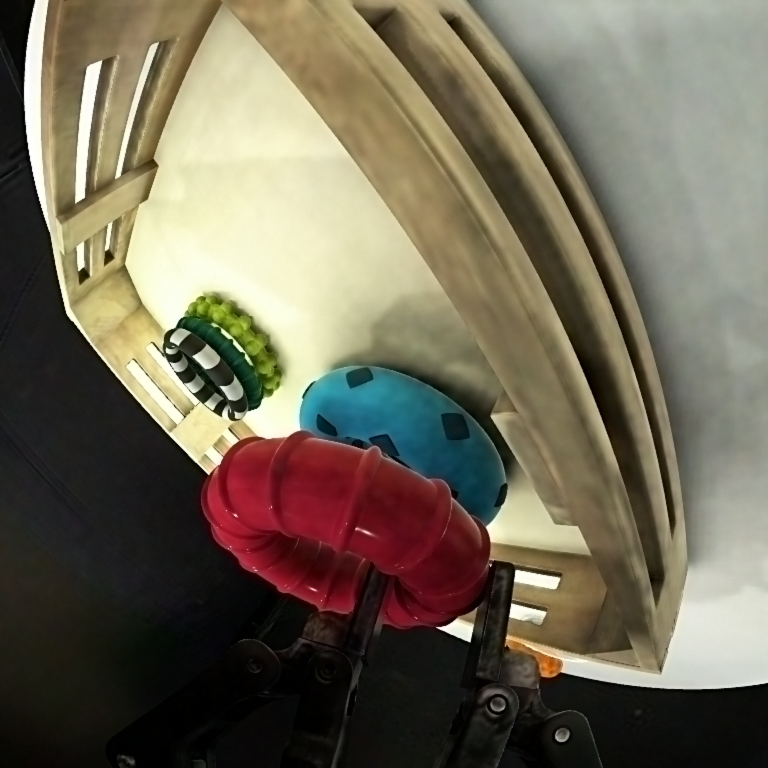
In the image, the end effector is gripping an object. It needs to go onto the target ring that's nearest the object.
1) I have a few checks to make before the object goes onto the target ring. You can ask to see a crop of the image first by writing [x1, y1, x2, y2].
[200, 280, 630, 710]
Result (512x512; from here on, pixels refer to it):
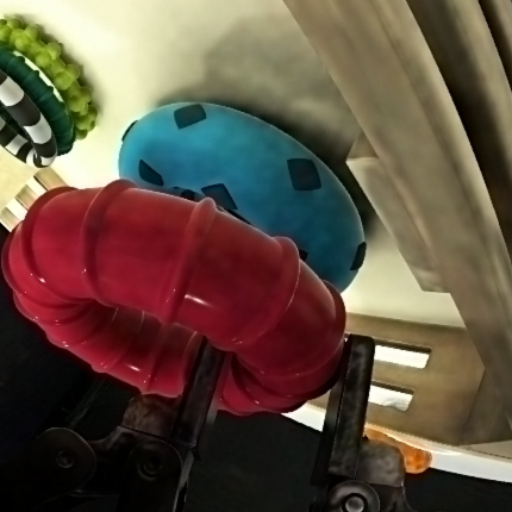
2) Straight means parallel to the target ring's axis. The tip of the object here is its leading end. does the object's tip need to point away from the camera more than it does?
no
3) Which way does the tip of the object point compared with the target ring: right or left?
Left
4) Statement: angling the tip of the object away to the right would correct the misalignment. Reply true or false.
true
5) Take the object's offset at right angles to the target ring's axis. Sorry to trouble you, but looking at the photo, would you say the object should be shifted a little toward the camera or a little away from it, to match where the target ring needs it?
away
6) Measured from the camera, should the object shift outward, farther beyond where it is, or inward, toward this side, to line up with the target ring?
Outward
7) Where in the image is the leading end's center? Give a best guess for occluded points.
[184, 278]
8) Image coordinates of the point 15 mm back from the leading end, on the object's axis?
[166, 323]
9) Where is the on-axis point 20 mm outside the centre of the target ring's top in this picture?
[182, 293]
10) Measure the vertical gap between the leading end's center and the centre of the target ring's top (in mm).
21.5
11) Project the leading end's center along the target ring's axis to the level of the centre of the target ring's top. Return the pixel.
[223, 222]
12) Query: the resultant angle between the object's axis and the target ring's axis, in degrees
17
